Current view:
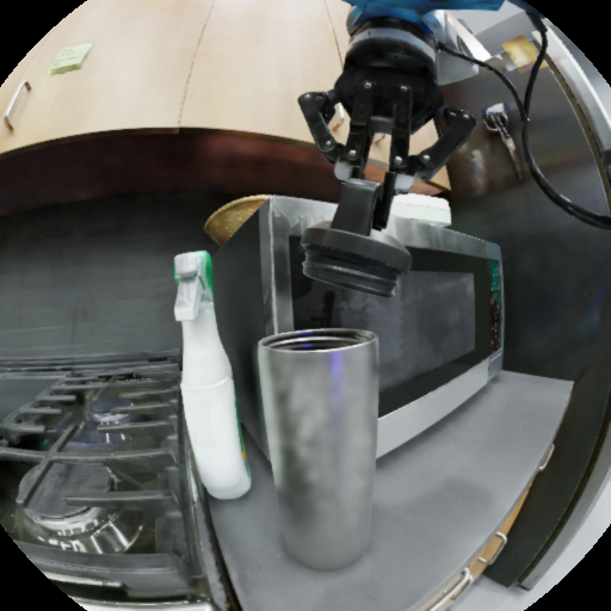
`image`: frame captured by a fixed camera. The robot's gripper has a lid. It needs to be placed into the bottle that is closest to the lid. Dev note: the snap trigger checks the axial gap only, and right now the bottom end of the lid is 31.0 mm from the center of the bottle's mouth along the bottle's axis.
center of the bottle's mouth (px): x=317, y=338
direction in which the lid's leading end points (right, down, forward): [-0.25, 0.96, 0.15]
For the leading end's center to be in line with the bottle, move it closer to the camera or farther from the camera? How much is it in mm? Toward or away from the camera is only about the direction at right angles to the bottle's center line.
Unclear from this view: probably between 27.0 mm closer and 10.0 mm closer. A closer look or another angle would help.
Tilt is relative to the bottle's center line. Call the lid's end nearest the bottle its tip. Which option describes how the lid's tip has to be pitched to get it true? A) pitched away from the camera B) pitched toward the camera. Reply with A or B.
B
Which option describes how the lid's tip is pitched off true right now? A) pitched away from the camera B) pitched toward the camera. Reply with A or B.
A
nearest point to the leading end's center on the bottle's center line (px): x=314, y=287
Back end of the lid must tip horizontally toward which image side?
Left
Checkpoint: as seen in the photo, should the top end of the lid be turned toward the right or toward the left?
left
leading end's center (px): x=347, y=286
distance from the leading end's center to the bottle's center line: 26.4 mm
